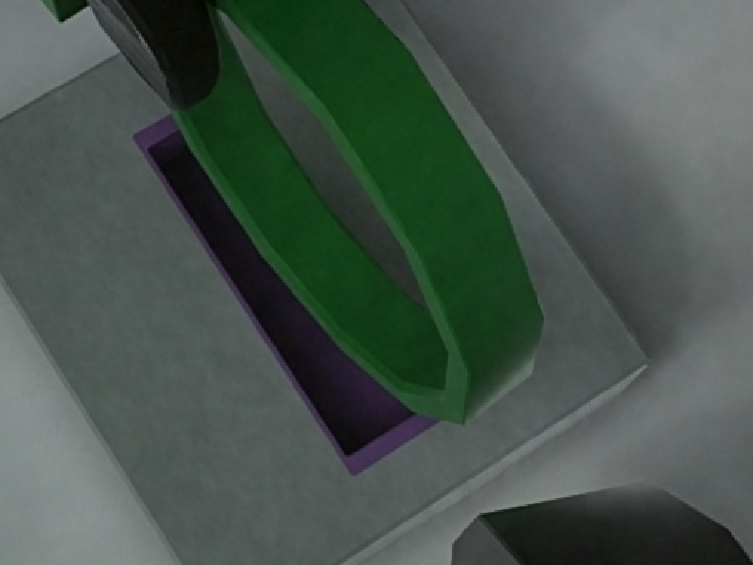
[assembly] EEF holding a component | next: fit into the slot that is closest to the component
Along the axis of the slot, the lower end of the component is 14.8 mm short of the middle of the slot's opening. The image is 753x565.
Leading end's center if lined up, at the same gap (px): (291, 246)

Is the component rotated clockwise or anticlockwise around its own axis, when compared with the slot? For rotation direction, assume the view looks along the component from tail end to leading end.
Anticlockwise

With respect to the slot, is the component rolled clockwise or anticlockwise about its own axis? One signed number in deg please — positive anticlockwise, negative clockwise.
5.1

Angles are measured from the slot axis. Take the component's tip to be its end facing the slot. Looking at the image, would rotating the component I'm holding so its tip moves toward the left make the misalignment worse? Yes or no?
No
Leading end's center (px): (333, 280)

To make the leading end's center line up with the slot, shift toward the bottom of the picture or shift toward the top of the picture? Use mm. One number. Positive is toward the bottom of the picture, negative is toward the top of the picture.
-5

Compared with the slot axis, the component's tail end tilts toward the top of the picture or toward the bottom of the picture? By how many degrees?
Up, 8.5 degrees

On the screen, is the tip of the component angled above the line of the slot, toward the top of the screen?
No
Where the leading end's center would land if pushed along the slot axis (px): (330, 304)
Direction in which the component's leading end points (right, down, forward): [-0.03, 0.38, 0.92]
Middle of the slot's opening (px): (291, 272)
